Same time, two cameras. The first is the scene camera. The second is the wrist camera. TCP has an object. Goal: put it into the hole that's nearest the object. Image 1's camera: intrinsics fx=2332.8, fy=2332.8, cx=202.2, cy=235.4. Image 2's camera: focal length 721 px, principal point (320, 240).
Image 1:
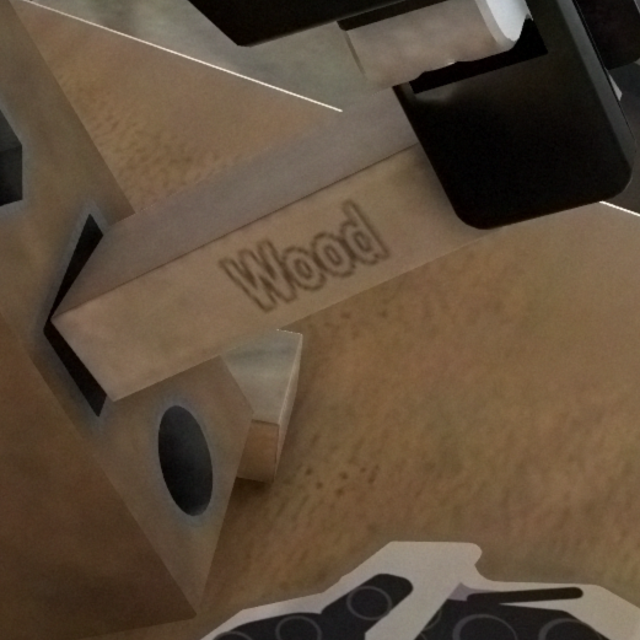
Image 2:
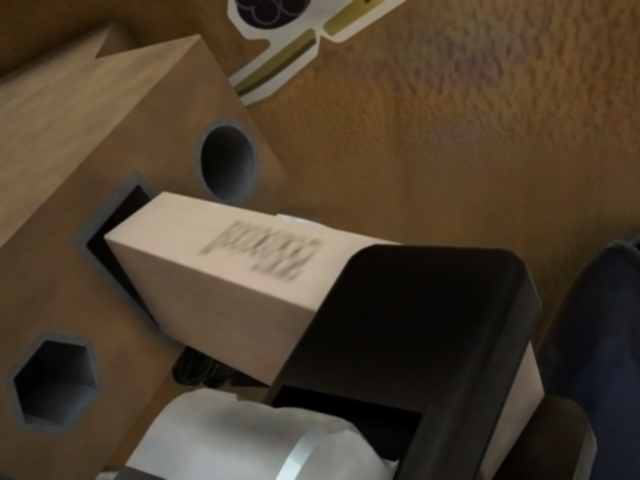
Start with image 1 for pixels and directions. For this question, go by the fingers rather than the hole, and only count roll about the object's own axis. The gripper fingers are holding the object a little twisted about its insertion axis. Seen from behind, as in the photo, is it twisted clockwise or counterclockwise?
Clockwise
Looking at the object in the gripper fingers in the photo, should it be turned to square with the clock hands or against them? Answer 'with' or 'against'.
against
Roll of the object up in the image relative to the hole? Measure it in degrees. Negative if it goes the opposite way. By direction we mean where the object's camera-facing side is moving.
+8
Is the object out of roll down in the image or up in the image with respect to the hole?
Up
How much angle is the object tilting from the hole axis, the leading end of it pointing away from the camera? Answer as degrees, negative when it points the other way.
+7
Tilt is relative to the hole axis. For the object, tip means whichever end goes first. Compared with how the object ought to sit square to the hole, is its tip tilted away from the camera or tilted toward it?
Away from the camera
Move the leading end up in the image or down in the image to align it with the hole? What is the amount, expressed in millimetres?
0 mm
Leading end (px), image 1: (110, 312)
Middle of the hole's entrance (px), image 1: (94, 313)
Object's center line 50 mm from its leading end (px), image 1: (407, 172)
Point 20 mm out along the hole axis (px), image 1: (221, 281)
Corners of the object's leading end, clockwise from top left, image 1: (108, 225), (168, 305), (112, 403), (47, 320)
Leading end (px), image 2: (163, 263)
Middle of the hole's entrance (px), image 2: (152, 261)
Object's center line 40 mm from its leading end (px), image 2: (302, 313)
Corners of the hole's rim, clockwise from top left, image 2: (138, 183), (209, 275), (166, 335), (85, 245)
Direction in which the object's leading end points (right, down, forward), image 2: [-0.68, -0.16, 0.71]
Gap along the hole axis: 3 mm
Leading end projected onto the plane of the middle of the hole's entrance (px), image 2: (154, 263)
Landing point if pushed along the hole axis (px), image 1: (93, 316)
